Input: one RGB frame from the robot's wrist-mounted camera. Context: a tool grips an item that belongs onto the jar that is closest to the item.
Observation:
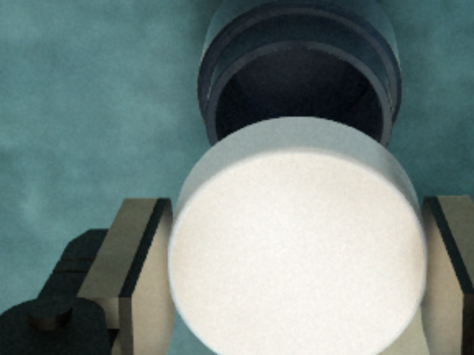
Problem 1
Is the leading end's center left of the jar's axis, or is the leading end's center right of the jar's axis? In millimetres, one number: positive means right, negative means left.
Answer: 0
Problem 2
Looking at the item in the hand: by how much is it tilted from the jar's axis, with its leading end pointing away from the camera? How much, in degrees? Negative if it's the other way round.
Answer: 8
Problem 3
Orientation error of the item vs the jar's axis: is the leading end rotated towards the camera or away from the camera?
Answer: away
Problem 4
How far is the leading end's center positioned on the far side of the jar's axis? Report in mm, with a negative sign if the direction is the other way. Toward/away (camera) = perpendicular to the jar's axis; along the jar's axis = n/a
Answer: 0
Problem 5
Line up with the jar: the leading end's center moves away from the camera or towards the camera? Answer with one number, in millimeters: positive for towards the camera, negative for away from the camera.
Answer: 0
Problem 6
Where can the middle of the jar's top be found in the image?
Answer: (298, 123)
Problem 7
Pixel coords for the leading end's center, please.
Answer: (297, 229)
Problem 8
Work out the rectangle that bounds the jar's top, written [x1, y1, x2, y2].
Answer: [205, 39, 392, 200]
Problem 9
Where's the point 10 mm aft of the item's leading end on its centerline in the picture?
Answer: (297, 262)
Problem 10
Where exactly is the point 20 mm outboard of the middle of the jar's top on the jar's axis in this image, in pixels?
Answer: (297, 181)
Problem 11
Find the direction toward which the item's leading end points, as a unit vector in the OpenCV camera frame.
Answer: [-0.01, -0.33, 0.94]
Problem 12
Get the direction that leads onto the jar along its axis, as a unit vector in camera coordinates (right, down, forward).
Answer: [0.01, -0.45, 0.89]
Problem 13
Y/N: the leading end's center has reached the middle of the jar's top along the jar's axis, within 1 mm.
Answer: no
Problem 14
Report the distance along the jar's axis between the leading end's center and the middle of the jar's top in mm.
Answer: 33 mm
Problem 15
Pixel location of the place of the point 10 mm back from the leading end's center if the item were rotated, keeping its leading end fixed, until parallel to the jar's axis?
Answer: (296, 269)
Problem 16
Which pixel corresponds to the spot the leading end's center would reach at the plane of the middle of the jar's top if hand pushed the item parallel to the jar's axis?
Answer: (300, 124)
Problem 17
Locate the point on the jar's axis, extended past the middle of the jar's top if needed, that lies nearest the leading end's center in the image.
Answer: (295, 228)
